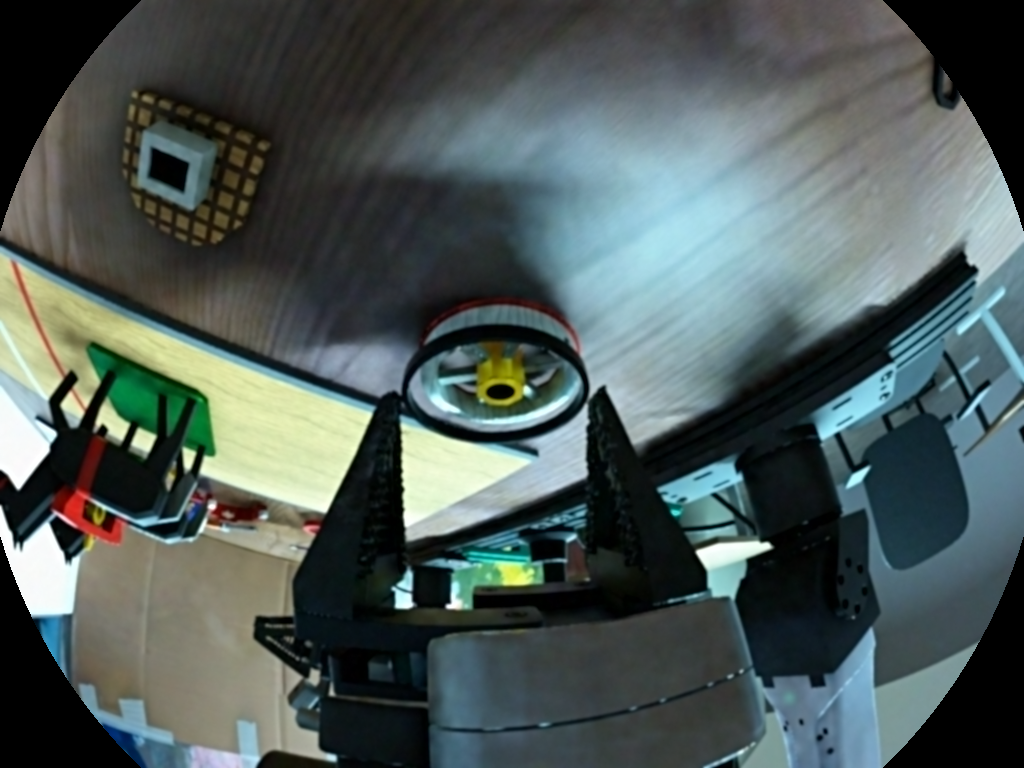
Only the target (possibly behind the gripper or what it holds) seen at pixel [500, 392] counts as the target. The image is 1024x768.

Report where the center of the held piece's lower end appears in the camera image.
[495, 389]
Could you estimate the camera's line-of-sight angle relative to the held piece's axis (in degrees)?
55 degrees
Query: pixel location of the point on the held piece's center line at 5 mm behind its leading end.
[495, 400]
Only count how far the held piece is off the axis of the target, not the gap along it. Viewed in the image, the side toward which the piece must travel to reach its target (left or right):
Right
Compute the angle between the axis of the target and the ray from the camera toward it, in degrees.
55 degrees
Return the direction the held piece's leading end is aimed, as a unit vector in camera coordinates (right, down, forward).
[-0.05, -0.81, 0.59]
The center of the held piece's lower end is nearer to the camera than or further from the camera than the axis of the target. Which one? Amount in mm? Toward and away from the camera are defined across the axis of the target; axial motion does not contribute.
nearer, 4 mm
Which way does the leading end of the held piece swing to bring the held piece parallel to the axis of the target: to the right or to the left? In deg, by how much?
right, 1 degree
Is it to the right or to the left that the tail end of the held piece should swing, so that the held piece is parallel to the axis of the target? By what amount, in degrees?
left, 1 degree
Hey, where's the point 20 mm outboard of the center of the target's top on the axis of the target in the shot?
[502, 436]
